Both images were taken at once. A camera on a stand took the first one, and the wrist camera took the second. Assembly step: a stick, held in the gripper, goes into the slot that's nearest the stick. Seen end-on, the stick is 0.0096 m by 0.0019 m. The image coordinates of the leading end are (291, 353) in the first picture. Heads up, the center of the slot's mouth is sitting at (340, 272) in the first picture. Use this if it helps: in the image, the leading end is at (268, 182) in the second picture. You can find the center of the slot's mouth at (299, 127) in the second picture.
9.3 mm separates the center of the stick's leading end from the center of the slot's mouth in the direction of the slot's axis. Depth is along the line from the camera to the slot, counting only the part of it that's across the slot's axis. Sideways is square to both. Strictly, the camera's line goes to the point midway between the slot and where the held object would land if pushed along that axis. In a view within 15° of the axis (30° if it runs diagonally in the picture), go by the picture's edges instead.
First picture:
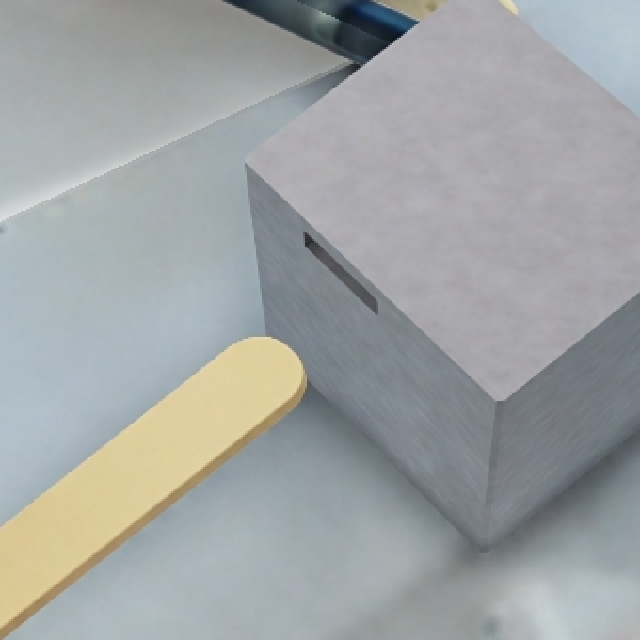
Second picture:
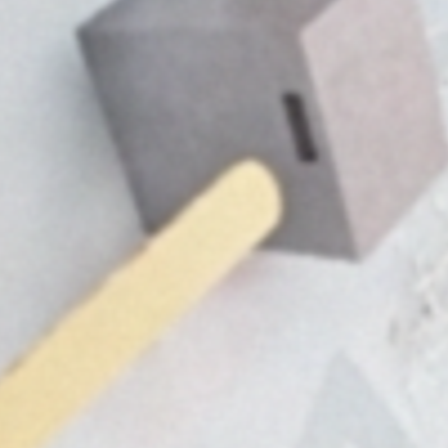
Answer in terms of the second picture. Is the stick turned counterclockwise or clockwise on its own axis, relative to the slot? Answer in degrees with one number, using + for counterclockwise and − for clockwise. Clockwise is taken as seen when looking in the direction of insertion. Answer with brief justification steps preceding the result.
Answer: Across its leading end, its midline runs from (256, 158) to (280, 206)
Matched to the slot, that would run from (261, 158) to (275, 206)
So it's rolled about 14° counterclockwise
So: 14

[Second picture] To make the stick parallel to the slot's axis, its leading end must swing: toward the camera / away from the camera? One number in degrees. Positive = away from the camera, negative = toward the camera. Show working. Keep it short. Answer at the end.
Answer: If it were straight, the stick would be seen about 47° from end-on
It's seen about 48° from end-on
Its tail end leans 48 - 47 = 1° away from the camera, so its leading end points toward the camera
So: 1

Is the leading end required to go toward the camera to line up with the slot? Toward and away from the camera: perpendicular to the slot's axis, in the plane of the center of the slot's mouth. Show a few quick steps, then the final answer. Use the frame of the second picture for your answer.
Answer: The second picture: leading end at (268, 182), slot at (299, 127)
The first picture: leading end at (291, 353), slot at (340, 272)
Let g be the gap along the axis, d the offset away from the second picture's camera, and s the offset downward in the second picture
s ≈ 2.4 mm
In the second picture it looks 8.3 mm out along the axis: 0.7 g + 0.71 d - 0.01 s = 8.3
In the first picture it looks 3.3 mm across the axis (down is positive): 0.88 d + 0.48 s = 3.3
Solving: g = 9.4 mm, d = 2.4 mm
So: yes

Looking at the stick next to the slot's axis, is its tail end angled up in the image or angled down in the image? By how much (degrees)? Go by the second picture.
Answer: 1° up
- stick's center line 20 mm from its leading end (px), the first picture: (135, 476)
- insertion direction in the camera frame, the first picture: [0.79, -0.61, 0.10]
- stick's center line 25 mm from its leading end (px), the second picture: (160, 283)
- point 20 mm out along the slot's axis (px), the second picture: (221, 202)
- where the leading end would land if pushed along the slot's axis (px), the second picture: (302, 148)
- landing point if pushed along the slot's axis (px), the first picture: (363, 296)

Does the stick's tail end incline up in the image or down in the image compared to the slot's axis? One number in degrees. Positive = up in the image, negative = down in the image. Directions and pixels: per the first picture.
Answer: 0
